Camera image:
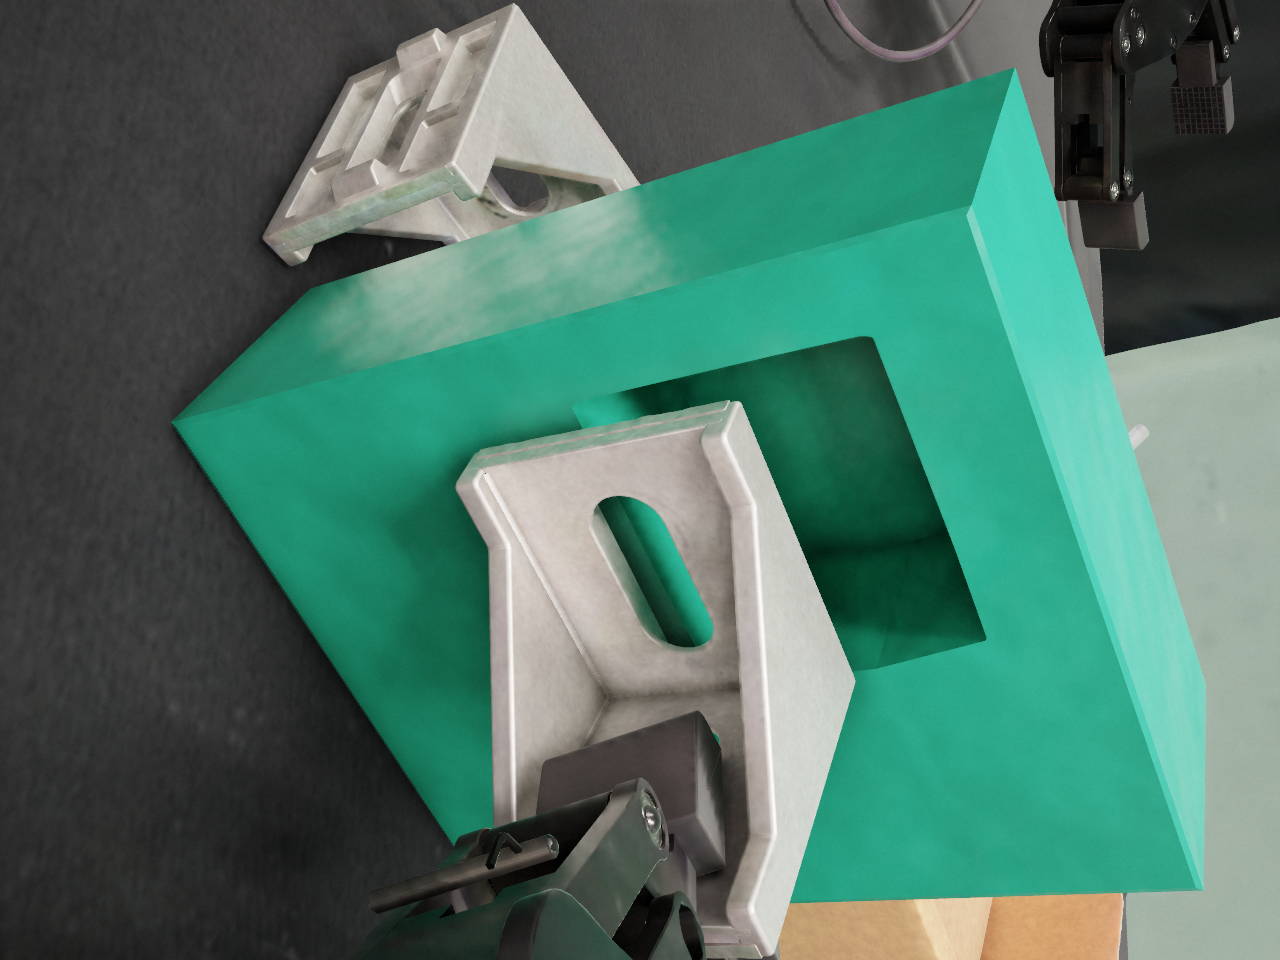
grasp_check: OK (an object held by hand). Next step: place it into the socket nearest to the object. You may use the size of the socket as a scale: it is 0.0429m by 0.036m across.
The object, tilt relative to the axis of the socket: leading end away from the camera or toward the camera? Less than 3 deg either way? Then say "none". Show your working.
Leading end at (676, 558)
30 mm back along its center line: (583, 739)
If it were straight, that would be at (590, 739)
The difference has a component of 2.7 px away from the camera
At about 6.39 px/mm, that's 2.7 / 6.39 = 0.4 mm
Its rear end leans asin(0.4 / 30) = 1° that way, so its leading end points toward the camera
=> none

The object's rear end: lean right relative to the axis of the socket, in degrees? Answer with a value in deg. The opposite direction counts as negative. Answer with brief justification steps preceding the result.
Leading end at (676, 558)
30 mm back along its center line: (583, 739)
If it were straight, that would be at (590, 739)
The difference has a component of 6.7 px left
At about 9.87 px/mm, that's 6.7 / 9.87 = 0.7 mm
Its rear end leans asin(0.7 / 30) = 1° that way, so its leading end points right
=> -1

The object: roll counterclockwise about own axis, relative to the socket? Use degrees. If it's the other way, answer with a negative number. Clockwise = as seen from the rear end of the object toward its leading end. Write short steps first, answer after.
Across its leading end, its midline runs from (647, 562) to (706, 554)
Matched to the socket, that would run from (647, 562) to (706, 553)
So it's rolled about 0°
=> 0

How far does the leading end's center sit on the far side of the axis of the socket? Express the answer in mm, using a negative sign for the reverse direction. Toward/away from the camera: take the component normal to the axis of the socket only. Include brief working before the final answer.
Leading end at (676, 558), socket at (784, 529)
Gap along the axis ≈ 0.8 mm
Pushed straight in, it lands at (678, 554)
Its miss has a component of 64.6 px away from the camera
Scale that way ≈ 6.55 px/mm
Offset = 64.6 / 6.55 = 9.9 mm
=> 9.9

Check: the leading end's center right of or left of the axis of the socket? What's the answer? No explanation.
Left

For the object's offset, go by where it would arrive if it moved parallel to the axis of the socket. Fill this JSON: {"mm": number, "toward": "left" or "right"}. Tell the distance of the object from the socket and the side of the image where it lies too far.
{"mm": 10.0, "toward": "left"}

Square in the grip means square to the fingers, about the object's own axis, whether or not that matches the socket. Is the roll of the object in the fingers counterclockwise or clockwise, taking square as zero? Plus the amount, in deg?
0 deg
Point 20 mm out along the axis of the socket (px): (738, 646)
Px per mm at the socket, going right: 8.9
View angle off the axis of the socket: 40 deg
